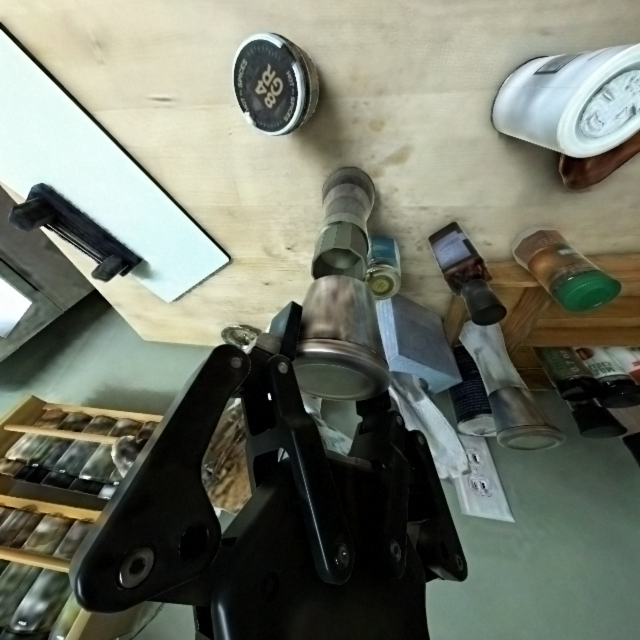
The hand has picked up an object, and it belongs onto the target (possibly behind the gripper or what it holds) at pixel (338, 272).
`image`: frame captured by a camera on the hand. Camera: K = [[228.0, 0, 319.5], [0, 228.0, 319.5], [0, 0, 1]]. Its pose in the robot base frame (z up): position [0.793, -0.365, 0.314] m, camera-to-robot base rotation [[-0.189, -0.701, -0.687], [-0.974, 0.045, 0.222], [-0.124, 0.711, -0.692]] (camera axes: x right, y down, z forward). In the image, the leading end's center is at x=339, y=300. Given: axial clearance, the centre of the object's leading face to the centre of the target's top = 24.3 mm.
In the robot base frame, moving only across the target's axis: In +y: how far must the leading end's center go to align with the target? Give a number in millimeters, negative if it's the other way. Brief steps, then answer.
Move right ≈ -3.1 mm, along [-0.22, -0.98, 0.00]
Move away from the camera ≈ -7.0 mm, along [-0.98, 0.22, 0.00]
y: -3.1 × -0.98 + -7.0 × 0.22 = 1.5 mm
Answer: 1.5
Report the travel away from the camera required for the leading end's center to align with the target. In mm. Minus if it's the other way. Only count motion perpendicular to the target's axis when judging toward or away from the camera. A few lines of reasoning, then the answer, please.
Leading end at x=339, y=300, target at x=338, y=272
Gap along the axis ≈ 24.3 mm
Pushed straight on, it lands at x=341, y=280
Its miss has a component of 7.6 px away from the camera
Scale that way ≈ 1.09 px/mm
Offset = 7.6 / 1.09 = 7.0 mm
Answer: -7.0
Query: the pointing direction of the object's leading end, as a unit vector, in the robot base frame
[0.12, -0.04, -0.99]
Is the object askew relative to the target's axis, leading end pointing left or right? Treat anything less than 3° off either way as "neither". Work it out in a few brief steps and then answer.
Leading end at x=339, y=300
50 mm back along its center line: x=332, y=364
If it were straight, that would be at x=334, y=359
The difference has a component of 1.1 px left
At about 1.78 px/mm, that's 1.1 / 1.78 = 0.6 mm
Its rear end leans asin(0.6 / 50) = 1° that way, so its leading end points right
Answer: neither
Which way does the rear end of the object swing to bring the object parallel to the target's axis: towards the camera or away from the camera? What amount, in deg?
7° towards
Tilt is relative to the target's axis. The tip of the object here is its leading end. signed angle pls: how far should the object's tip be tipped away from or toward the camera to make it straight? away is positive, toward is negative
+7°
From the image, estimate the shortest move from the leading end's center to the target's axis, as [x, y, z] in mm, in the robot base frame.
[7.5, 1.6, 0.0]
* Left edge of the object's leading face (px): x=305, y=296
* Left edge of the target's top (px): x=310, y=269
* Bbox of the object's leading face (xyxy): [306, 273, 375, 321]
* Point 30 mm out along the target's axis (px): x=335, y=297
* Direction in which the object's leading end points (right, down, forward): [0.14, -0.79, 0.59]
